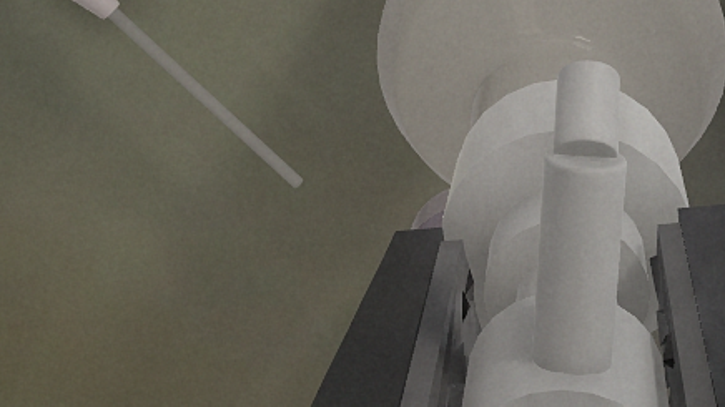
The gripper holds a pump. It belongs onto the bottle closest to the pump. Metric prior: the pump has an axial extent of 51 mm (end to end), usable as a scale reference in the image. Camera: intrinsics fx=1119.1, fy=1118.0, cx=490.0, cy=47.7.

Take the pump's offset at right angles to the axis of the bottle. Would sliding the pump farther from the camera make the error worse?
Yes

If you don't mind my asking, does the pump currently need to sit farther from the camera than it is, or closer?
closer

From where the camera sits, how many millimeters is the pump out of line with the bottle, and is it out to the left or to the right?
2 mm, to the right

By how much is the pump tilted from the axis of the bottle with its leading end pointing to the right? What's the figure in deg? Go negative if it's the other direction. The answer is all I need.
0

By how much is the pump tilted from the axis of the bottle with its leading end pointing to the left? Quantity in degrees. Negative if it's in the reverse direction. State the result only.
0

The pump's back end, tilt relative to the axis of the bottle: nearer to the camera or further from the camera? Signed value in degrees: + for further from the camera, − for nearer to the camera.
-13

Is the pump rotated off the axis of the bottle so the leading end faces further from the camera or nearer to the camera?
further

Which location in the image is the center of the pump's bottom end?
(567, 184)

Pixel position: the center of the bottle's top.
(551, 115)

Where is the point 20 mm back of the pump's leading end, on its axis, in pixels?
(567, 265)

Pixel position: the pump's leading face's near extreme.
(566, 76)

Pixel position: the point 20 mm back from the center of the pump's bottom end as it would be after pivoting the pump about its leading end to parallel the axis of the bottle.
(569, 304)

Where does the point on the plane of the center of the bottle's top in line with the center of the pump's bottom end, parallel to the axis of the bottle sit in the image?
(565, 126)
